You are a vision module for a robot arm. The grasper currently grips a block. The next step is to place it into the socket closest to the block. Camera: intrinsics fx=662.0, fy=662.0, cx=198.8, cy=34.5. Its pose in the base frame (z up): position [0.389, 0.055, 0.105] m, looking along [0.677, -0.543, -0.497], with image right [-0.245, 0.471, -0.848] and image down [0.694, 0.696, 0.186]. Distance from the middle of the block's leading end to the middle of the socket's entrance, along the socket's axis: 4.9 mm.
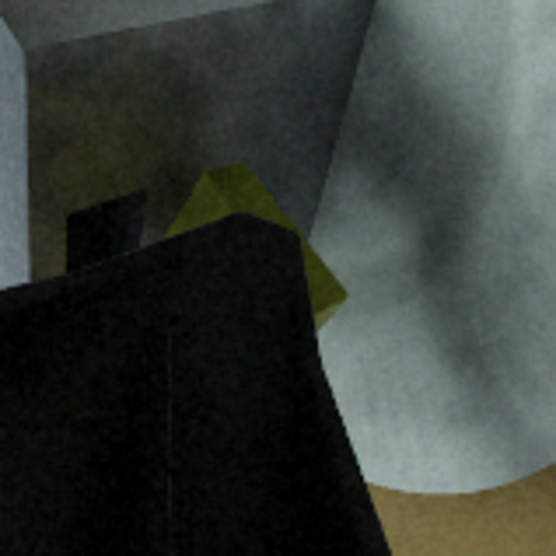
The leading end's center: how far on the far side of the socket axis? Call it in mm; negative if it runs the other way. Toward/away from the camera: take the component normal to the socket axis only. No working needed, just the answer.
-2
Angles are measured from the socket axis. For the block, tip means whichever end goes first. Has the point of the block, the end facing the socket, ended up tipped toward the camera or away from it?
Toward the camera
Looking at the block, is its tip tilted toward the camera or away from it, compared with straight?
toward
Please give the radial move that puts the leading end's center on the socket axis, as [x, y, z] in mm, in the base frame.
[10.2, 2.9, 17.9]
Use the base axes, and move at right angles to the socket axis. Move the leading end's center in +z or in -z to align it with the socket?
+z
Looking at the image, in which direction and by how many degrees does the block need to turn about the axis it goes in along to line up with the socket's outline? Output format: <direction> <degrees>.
counterclockwise 15
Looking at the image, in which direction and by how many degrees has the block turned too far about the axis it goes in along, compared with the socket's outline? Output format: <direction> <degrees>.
clockwise 15
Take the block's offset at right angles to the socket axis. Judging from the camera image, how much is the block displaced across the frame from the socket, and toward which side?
21 mm toward the right
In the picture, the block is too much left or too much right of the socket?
Too much right
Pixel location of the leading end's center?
[197, 208]
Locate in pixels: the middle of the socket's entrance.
[104, 257]
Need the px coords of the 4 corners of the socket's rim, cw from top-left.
[66, 214], [146, 187], [135, 293], [64, 323]
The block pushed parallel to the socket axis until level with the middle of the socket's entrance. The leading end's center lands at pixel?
[184, 192]
